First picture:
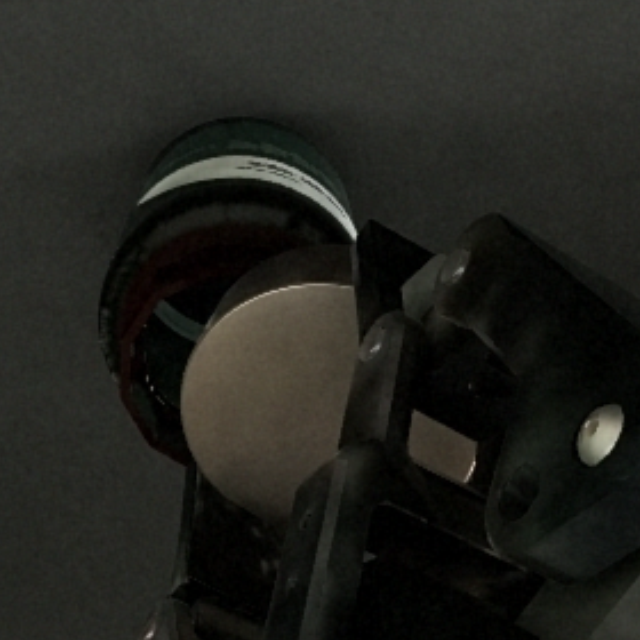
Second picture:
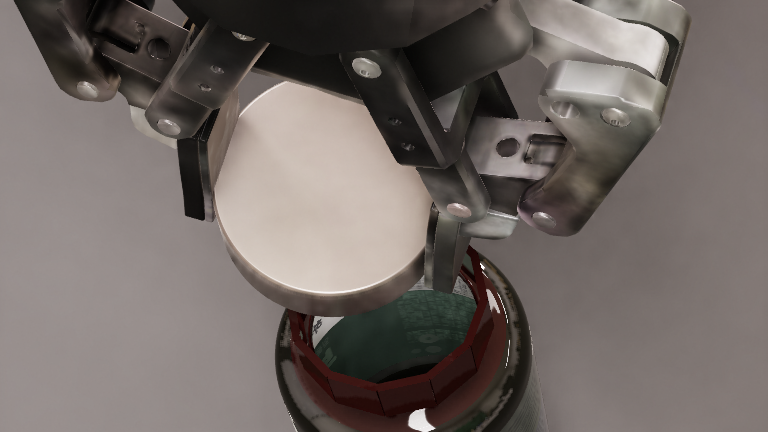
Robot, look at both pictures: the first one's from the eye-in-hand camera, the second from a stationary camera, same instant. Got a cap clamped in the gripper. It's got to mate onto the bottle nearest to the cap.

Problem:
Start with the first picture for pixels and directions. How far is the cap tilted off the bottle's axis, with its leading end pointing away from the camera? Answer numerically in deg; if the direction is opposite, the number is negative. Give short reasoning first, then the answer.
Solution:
If it were straight, the cap would be seen about 25° from end-on
It's seen about 29° from end-on
Its rear end leans 29 - 25 = 4° further from the camera, so its leading end points nearer to the camera
Answer: -4
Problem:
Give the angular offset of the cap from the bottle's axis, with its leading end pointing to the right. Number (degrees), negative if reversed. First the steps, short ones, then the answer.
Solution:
Leading end at [340, 374]
10 mm back along its center line: [334, 400]
If it were straight, that would be at [344, 397]
The difference has a component of 10.3 px to the left
At about 5.4 px/mm, that's 10.3 / 5.4 = 1.9 mm
Its rear end leans asin(1.9 / 10) = 11° that way, so its leading end points to the right
Answer: +11
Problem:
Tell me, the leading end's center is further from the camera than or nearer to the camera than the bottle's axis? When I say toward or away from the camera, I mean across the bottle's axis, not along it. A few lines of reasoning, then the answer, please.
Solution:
The first picture: leading end at [340, 374], bottle at [235, 377]
The second picture: leading end at [334, 206], bottle at [386, 297]
Let g be the gap along the axis, d the offset away from the first picture's camera, and s the offset to the right in the first picture
s ≈ 20.9 mm
In the first picture it looks -1.4 mm out along the axis: 0.42 g + 0.9 d - 0.1 s = -1.4
In the second picture it looks -5.5 mm across the axis (right is positive): 1.0 d - 0.03 s = -5.5
Solving: g = 12.1 mm, d = -4.9 mm
Answer: nearer
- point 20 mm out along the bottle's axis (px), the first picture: [233, 421]
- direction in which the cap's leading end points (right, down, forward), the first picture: [0.14, -0.46, 0.88]
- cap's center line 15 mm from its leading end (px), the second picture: [331, 185]
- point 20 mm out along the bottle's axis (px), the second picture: [374, 258]
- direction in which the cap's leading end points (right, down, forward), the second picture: [0.02, 0.32, 0.95]
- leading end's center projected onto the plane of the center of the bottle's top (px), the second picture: [341, 231]
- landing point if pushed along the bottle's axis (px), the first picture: [336, 349]
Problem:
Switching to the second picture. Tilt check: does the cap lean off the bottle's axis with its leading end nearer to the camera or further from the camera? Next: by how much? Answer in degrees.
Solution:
further, 11°
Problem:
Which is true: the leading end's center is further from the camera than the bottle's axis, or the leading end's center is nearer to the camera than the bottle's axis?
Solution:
further
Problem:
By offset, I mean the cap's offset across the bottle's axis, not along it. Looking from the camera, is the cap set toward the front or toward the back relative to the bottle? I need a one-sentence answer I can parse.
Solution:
It is set toward the back.
